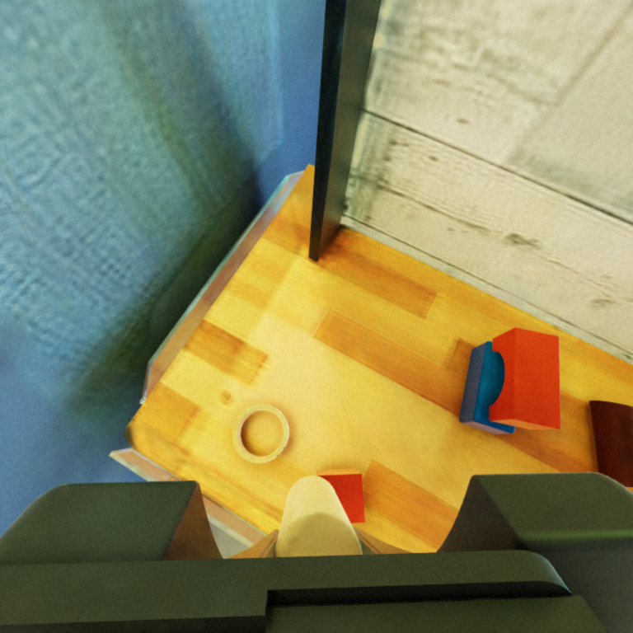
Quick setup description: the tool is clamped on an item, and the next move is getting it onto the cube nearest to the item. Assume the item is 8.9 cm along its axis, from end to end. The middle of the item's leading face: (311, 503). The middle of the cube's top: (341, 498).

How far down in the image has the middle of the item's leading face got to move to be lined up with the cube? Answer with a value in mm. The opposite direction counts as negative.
2.0
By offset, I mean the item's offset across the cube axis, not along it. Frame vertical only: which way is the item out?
Toward the top
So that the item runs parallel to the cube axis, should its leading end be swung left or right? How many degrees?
Right, 1 deg
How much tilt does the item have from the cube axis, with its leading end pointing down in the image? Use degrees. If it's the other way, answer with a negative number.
-1
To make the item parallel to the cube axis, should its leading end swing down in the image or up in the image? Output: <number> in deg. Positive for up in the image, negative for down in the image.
-1
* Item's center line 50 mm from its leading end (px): (314, 528)
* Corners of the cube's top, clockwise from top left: (317, 475), (362, 473), (365, 523), (319, 525)
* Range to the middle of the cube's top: 24.7 cm
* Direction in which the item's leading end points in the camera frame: [-0.04, 0.30, 0.95]
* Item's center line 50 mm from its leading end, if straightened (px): (313, 525)
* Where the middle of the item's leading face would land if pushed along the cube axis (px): (311, 495)
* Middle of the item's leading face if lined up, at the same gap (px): (345, 506)
